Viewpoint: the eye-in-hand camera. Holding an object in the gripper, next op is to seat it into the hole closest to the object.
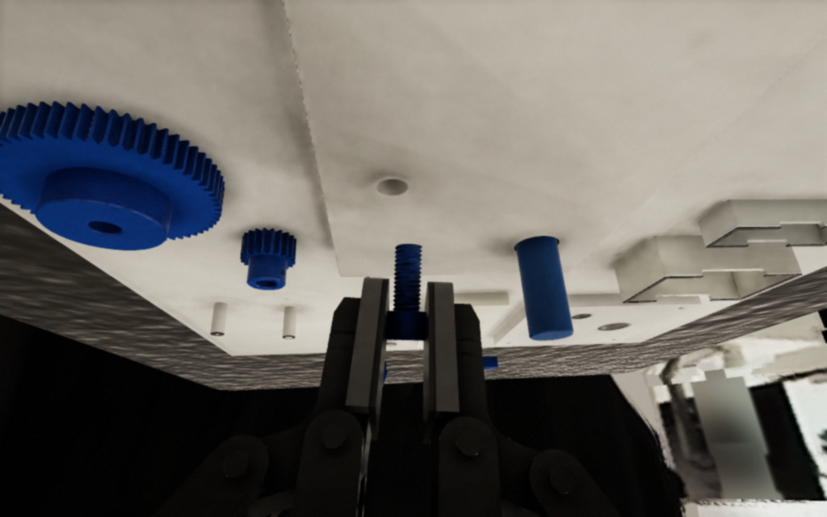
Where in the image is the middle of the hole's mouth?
[392, 188]
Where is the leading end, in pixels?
[408, 246]
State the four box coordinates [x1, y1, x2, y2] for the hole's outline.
[376, 179, 407, 196]
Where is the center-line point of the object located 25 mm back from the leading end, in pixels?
[405, 334]
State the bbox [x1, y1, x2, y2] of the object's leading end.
[394, 243, 422, 248]
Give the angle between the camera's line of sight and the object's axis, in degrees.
79°
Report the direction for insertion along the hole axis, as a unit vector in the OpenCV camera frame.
[-0.05, -0.92, 0.39]
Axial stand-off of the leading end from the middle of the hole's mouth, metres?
0.017 m
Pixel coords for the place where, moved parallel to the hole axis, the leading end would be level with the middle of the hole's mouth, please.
[406, 194]
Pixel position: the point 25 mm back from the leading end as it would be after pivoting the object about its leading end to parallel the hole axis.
[412, 331]
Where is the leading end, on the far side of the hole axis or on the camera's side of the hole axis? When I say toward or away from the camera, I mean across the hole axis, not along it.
far side
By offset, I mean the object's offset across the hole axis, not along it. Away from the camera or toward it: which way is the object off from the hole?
away
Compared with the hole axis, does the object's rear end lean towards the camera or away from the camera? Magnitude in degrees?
away, 13°
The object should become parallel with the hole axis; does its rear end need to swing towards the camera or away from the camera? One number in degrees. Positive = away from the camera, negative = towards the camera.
-13
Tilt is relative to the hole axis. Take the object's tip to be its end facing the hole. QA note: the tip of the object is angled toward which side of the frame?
Right
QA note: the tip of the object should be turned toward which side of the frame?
Left
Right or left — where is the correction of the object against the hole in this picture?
Left
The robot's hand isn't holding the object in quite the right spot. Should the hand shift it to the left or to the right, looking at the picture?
It should shift it to the left.
